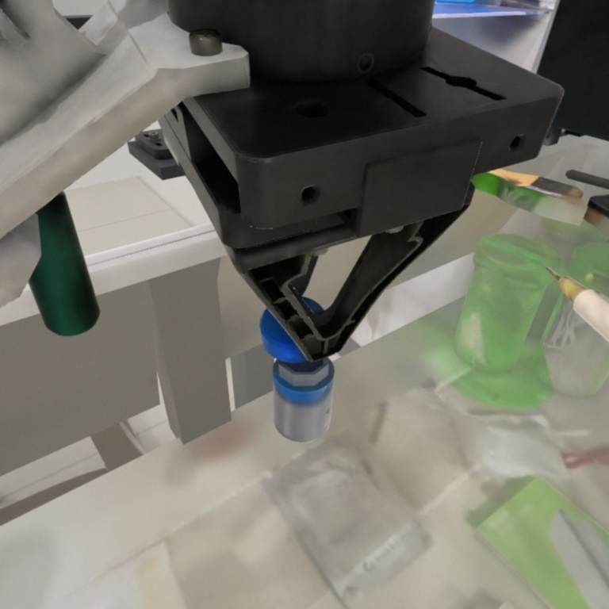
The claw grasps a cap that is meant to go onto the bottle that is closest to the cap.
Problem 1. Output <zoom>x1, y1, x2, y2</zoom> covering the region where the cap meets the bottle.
<zoom>240, 270, 360, 390</zoom>
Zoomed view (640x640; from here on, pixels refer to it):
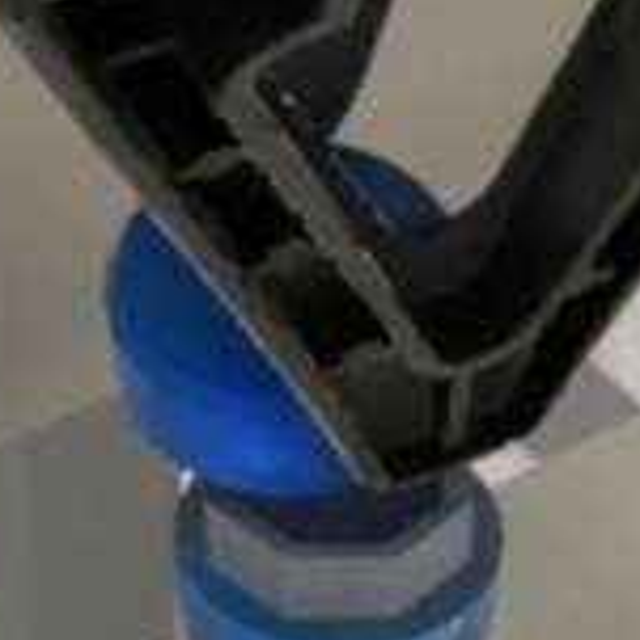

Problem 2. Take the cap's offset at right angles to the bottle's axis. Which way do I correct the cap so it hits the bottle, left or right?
right

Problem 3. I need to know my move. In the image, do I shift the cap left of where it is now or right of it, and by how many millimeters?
Right of it, 3.5 mm

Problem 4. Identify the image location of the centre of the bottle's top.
(338, 462)

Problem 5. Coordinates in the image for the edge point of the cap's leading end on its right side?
(472, 347)

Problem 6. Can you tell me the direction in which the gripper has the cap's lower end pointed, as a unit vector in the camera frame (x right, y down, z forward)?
[0.03, 0.67, 0.74]

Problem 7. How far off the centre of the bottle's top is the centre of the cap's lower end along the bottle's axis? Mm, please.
8.1 mm

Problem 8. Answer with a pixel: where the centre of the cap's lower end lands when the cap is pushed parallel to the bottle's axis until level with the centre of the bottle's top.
(291, 431)

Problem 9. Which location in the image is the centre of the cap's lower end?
(293, 349)

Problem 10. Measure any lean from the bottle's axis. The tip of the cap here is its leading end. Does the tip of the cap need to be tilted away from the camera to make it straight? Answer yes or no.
no

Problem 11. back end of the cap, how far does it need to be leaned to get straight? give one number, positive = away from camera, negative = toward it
+11°

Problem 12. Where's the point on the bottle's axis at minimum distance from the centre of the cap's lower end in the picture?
(341, 379)

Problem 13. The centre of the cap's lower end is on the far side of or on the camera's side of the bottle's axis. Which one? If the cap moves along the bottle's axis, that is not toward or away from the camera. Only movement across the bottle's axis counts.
far side

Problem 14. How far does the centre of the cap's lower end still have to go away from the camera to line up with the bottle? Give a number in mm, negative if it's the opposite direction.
-3.2

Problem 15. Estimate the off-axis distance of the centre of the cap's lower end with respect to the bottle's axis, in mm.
4.7

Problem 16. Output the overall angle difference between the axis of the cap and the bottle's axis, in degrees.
12
